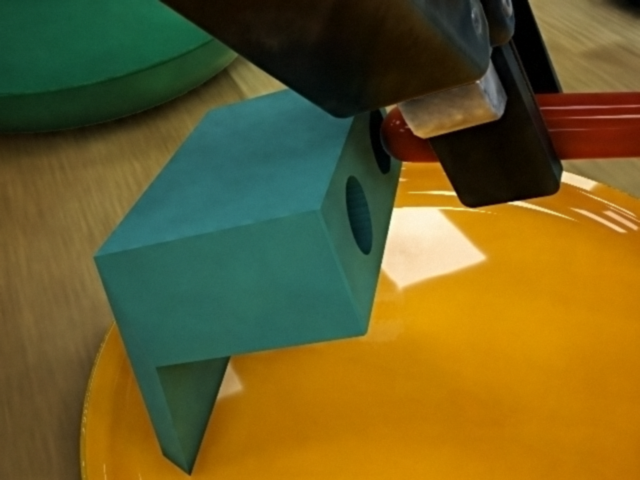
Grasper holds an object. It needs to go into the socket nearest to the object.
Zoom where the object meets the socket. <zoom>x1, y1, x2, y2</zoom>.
<zoom>210, 0, 590, 380</zoom>
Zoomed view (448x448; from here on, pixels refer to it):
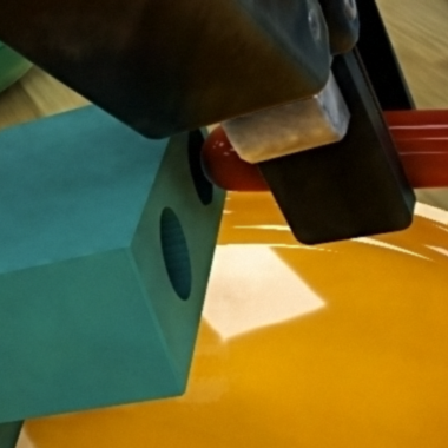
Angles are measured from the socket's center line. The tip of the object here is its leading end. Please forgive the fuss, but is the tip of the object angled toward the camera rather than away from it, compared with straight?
No
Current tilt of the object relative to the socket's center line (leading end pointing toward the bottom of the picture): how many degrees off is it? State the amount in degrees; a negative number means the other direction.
-11
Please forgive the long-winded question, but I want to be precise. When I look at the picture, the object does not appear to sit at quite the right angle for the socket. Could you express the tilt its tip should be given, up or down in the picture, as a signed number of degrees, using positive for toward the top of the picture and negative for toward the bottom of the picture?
-11°
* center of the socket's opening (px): [200, 165]
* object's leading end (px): [203, 155]
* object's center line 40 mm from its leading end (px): [416, 148]
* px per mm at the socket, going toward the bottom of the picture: 5.2
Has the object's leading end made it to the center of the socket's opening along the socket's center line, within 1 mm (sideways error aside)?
yes
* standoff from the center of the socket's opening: 0.0004 m
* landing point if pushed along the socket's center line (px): [201, 155]
